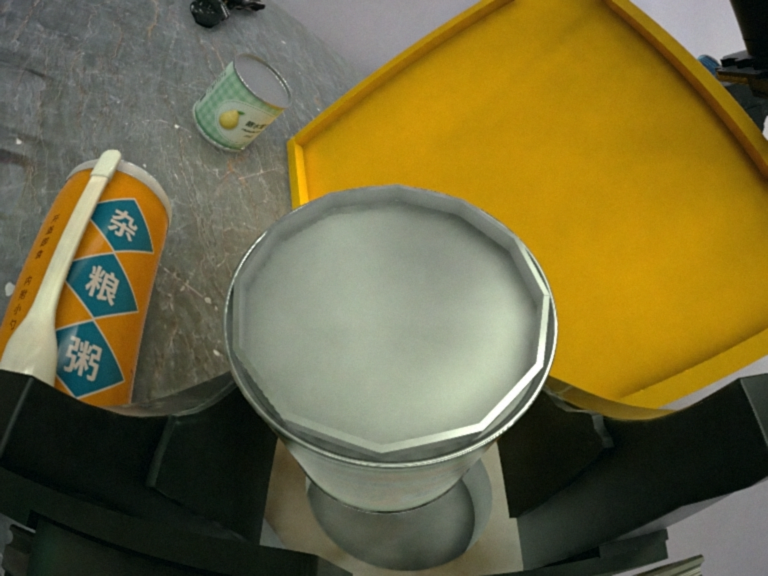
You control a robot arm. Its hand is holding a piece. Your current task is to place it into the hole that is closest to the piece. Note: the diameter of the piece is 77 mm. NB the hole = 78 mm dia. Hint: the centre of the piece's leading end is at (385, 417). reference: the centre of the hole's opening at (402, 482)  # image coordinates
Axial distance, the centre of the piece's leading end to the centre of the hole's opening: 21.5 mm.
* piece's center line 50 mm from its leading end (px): (388, 361)
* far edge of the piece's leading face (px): (409, 337)
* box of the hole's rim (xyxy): [306, 412, 491, 570]
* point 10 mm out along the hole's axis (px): (407, 470)
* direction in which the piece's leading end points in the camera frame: [-0.01, 0.61, 0.79]
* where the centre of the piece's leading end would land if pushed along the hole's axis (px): (377, 448)
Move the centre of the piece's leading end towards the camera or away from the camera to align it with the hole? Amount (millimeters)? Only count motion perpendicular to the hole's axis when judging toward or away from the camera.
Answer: towards, 13.5 mm
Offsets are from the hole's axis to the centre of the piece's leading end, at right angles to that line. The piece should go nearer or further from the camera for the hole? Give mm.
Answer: Nearer, 13.5 mm.
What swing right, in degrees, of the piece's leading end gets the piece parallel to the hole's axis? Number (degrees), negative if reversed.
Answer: -2
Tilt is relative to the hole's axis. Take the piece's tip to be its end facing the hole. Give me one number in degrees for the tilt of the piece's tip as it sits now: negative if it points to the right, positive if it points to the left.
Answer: -2°
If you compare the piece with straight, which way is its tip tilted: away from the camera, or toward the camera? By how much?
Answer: Away from the camera, 22 degrees
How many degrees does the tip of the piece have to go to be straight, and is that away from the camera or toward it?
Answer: 22°, toward the camera
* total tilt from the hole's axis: 22°
